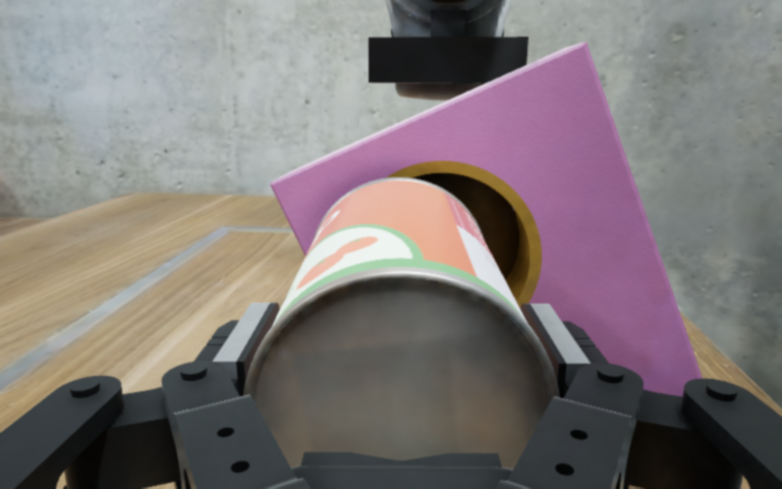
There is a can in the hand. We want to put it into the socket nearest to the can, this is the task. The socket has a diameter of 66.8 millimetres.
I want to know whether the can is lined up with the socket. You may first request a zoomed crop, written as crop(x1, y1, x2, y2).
crop(220, 89, 620, 489)
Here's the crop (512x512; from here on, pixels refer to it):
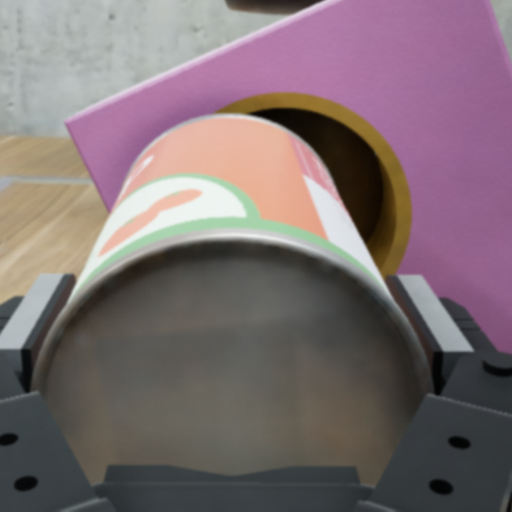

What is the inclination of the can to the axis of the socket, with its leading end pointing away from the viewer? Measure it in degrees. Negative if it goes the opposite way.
-1

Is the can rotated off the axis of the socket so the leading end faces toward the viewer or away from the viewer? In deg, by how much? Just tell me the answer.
Toward, 1°

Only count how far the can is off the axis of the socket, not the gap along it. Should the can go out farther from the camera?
No

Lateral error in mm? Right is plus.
-15.9 mm

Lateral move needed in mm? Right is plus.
15.9 mm

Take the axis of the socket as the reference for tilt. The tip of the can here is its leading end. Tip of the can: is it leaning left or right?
Left.

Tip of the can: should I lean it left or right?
Right.

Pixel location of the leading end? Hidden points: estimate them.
[228, 224]

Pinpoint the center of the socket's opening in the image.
[282, 219]

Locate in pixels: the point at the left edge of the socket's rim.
[172, 207]

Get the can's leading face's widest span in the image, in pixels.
224 px

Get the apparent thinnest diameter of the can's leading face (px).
211 px

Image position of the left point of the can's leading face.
[116, 215]

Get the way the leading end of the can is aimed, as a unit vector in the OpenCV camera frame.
[0.01, -0.29, 0.96]

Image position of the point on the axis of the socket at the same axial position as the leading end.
[282, 224]

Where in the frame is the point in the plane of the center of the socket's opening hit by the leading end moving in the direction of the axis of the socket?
[229, 219]

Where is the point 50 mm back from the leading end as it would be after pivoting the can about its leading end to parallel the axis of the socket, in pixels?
[213, 288]

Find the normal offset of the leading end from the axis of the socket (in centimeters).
1.60 cm
